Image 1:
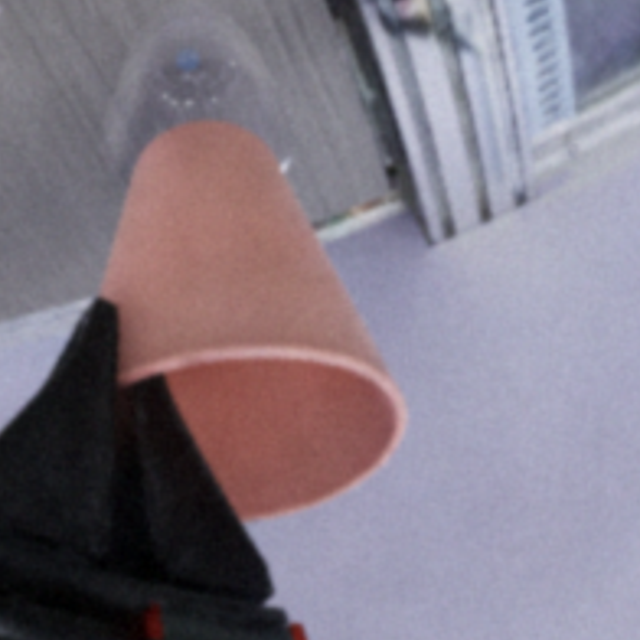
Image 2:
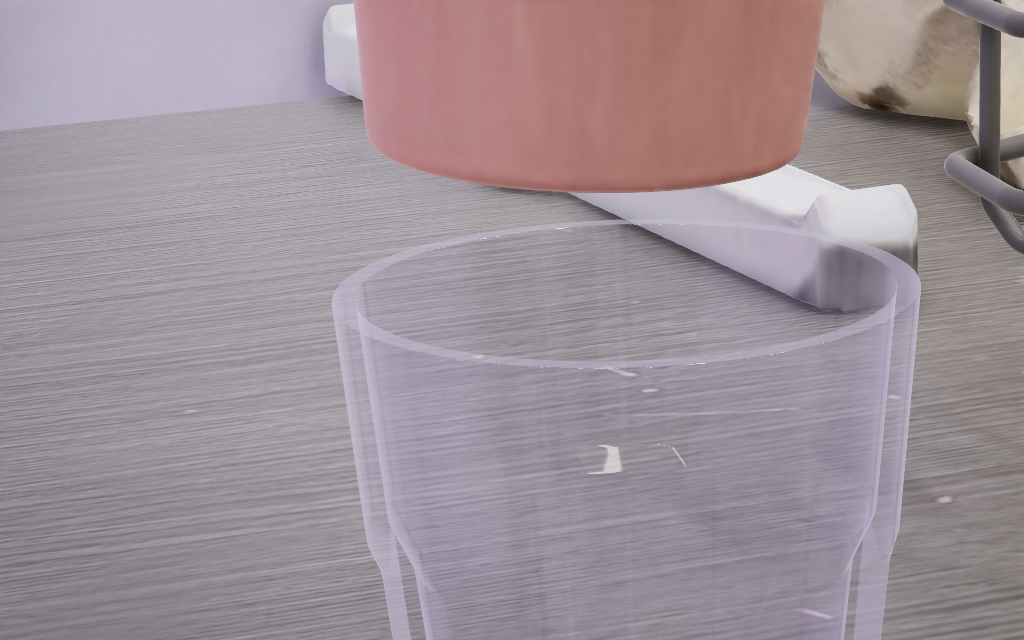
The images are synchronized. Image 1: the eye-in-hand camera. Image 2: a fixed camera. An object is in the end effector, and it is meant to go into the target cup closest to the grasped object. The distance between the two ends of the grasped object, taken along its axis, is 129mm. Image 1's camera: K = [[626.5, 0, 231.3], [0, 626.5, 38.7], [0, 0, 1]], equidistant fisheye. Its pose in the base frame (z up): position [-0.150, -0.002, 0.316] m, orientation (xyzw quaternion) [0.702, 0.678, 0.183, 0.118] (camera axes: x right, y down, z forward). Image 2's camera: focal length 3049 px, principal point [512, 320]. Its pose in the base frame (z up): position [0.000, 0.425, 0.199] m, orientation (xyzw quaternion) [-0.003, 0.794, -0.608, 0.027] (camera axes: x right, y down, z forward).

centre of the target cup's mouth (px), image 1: [199, 145]
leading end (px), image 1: [206, 182]
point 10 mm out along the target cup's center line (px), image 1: [200, 158]
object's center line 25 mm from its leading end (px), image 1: [210, 218]
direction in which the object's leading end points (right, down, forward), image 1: [-0.10, -0.36, 0.93]
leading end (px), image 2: [584, 152]
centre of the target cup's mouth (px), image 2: [625, 286]
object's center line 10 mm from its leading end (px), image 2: [586, 82]
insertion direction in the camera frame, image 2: [0.04, 0.96, 0.26]
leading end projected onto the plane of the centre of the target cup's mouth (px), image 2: [589, 290]
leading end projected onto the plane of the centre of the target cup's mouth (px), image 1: [203, 154]

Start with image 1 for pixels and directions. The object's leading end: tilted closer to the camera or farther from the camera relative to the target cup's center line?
farther

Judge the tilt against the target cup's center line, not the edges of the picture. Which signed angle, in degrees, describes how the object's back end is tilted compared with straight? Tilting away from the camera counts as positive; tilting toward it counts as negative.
-3°

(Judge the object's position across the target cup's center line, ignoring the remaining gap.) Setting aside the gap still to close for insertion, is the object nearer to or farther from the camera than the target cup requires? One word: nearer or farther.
farther

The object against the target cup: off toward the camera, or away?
away

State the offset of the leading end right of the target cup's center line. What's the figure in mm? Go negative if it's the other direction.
1.2
